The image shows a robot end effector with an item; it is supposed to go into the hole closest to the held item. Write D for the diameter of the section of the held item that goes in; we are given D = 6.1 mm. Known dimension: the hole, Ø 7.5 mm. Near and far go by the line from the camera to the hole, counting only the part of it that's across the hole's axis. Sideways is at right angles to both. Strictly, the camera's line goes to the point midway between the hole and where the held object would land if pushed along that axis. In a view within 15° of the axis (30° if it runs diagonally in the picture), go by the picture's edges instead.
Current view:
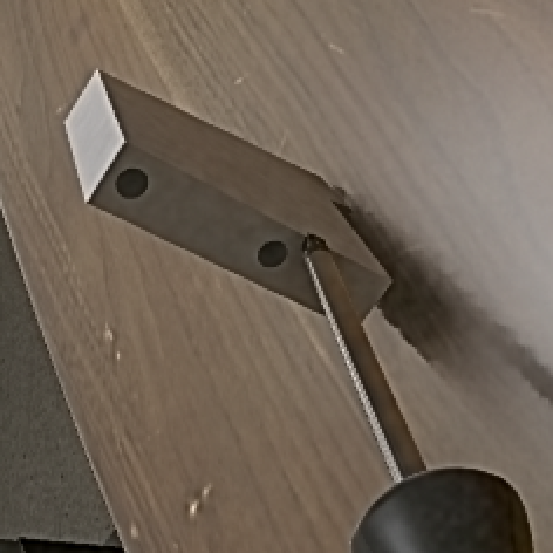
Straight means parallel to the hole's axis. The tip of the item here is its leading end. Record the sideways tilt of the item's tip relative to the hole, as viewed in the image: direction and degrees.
Right, 6°

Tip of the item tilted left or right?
Right

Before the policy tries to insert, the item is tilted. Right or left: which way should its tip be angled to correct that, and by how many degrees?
Left, 6 degrees

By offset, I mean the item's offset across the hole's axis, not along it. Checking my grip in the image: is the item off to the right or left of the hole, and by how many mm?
Right, 10 mm

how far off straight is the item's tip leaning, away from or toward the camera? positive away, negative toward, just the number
+6°
